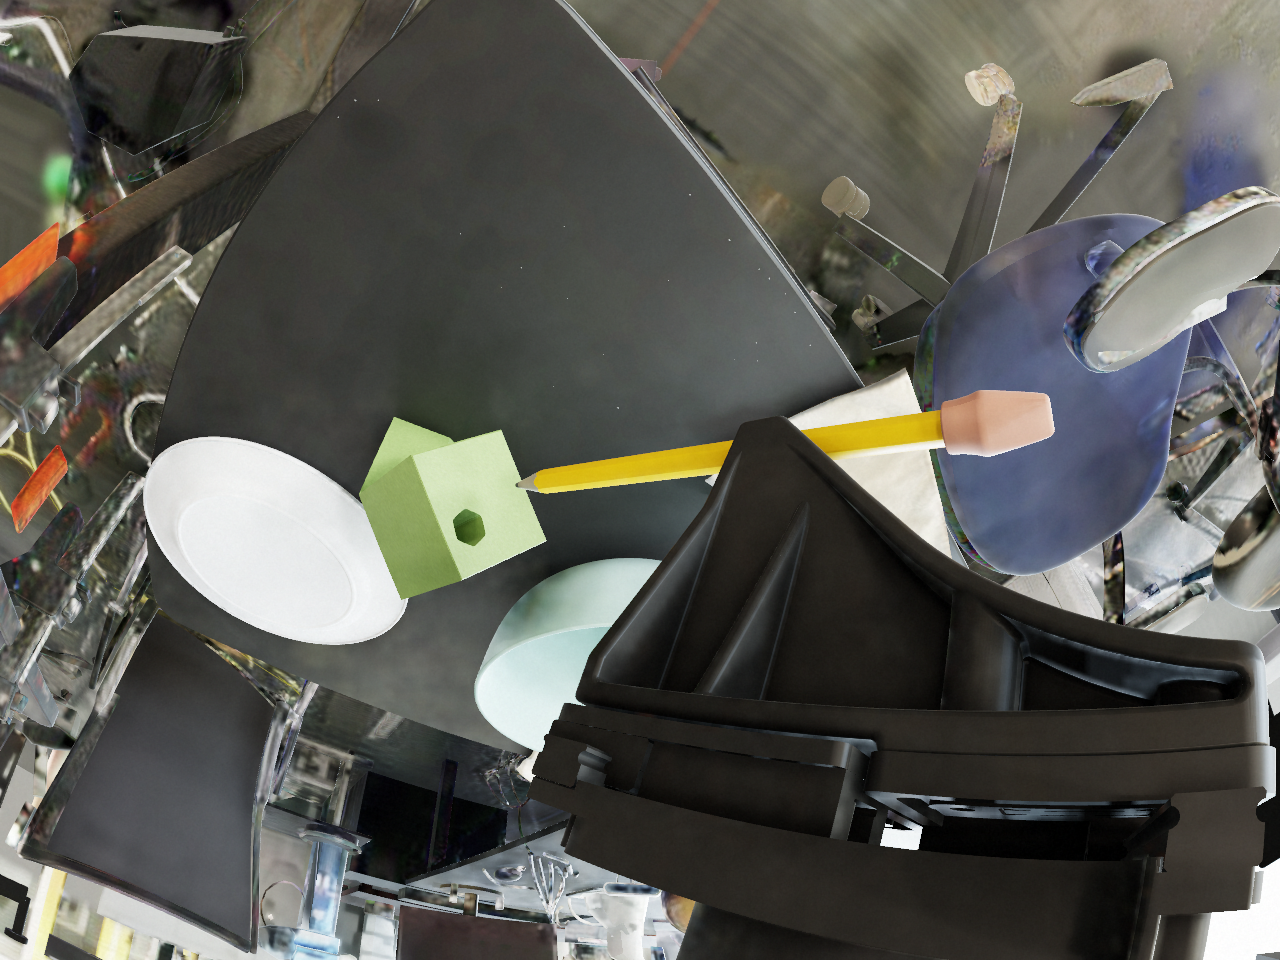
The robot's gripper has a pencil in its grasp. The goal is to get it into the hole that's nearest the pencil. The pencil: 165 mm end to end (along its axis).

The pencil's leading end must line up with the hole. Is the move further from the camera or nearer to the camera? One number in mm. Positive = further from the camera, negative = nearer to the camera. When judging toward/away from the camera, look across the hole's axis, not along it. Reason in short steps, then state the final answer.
Leading end at (516, 485), hole at (469, 527)
Gap along the axis ≈ 18.6 mm
Pushed straight in, it lands at (488, 499)
Its miss has a component of 28.9 px further from the camera
Scale that way ≈ 2.25 px/mm
Offset = 28.9 / 2.25 = 12.8 mm
Final answer: -12.8
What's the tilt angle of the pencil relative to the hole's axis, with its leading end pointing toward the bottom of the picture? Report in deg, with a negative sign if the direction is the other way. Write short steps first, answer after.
Leading end at (516, 485)
50 mm back along its center line: (622, 470)
If it were straight, that would be at (614, 437)
The difference has a component of 33.7 px toward the bottom of the picture
At about 3.46 px/mm, that's 33.7 / 3.46 = 9.7 mm
Its back end leans asin(9.7 / 50) = 11° that way, so its leading end points toward the top of the picture
Final answer: -11
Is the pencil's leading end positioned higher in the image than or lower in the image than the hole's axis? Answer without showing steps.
higher
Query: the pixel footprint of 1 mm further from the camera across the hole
2.3
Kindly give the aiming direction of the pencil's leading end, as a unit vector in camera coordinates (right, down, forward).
[-0.75, 0.09, 0.65]
